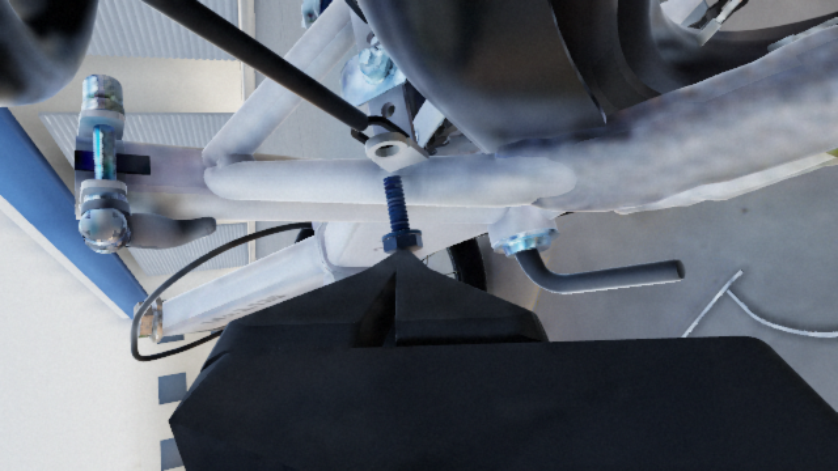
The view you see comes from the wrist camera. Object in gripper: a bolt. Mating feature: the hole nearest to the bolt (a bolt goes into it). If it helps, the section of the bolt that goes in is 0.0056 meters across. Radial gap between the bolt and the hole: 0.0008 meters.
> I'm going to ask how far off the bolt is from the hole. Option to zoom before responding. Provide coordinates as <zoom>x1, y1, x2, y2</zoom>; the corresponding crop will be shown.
<zoom>310, 120, 470, 280</zoom>
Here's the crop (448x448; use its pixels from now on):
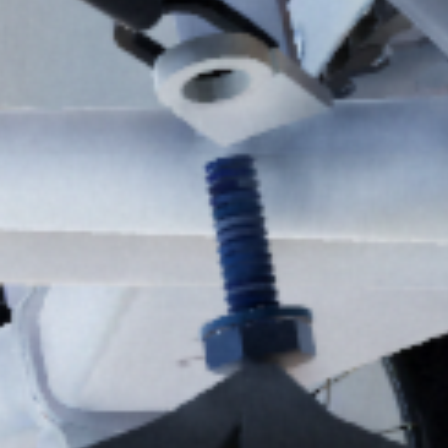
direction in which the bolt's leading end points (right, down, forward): [-0.17, -0.96, 0.20]
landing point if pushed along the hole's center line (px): (220,113)
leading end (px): (229,165)
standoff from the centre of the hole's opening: 6.1 mm
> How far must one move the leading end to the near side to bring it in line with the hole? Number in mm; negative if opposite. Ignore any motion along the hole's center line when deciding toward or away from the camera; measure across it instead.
6.4
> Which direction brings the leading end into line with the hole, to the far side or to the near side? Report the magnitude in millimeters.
near side, 6.4 mm
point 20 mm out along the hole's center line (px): (249,268)
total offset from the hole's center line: 6.4 mm
